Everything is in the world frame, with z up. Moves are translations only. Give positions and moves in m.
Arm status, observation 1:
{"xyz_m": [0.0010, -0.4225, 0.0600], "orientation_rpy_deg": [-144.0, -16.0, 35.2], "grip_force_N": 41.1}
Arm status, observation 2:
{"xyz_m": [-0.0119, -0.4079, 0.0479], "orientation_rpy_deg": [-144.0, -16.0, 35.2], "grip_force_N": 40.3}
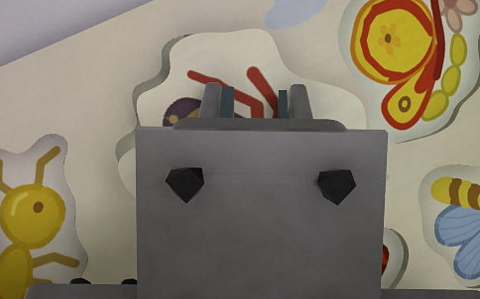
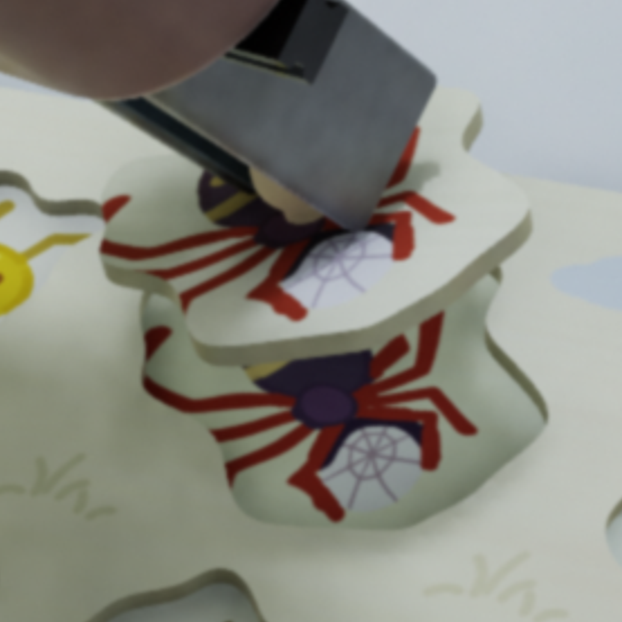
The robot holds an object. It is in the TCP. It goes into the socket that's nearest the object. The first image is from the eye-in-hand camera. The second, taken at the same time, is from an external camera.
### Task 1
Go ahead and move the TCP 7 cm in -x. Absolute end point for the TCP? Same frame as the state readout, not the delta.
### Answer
[-0.0819, -0.4079, 0.0479]

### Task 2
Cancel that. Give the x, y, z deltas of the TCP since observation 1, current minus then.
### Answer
[-0.0129, 0.0146, -0.0121]
